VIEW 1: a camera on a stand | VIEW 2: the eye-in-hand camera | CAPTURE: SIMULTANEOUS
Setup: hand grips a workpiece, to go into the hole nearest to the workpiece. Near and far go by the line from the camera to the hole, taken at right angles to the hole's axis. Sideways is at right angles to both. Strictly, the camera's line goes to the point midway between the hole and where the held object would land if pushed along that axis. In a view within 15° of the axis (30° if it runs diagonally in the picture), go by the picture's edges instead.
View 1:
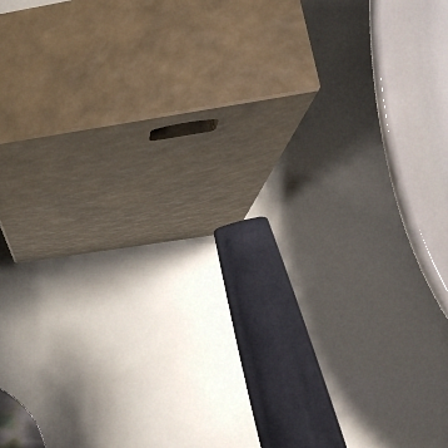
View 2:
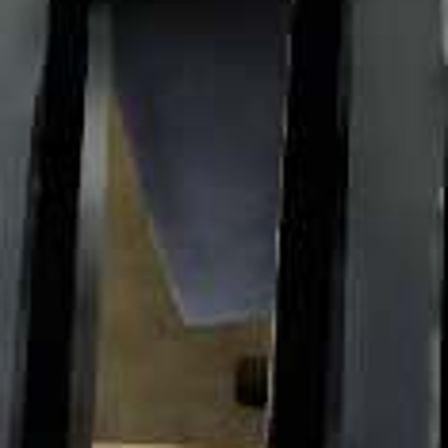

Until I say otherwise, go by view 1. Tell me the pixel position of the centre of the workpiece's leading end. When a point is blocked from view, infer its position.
(239, 222)

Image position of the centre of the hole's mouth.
(183, 129)

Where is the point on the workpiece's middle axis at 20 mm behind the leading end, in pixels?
(269, 329)

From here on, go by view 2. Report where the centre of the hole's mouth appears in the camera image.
(296, 386)

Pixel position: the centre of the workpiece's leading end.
(232, 303)

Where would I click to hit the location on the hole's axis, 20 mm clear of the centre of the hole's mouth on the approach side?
(306, 311)

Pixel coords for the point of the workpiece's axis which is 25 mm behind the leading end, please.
(228, 246)

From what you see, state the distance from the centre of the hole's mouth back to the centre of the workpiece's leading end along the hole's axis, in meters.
0.0182

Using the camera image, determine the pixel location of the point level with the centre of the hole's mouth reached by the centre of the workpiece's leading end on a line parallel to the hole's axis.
(228, 371)

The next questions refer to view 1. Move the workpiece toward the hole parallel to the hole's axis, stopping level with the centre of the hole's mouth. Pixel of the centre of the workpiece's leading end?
(220, 126)

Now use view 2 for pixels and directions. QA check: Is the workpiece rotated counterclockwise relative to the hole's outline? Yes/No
Yes

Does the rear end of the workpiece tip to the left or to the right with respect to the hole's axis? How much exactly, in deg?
0.9° left

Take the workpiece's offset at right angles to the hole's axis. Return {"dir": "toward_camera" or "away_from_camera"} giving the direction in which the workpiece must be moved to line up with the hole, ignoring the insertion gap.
{"dir": "toward_camera"}

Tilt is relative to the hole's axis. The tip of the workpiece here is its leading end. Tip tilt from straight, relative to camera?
10.6° away from the camera.
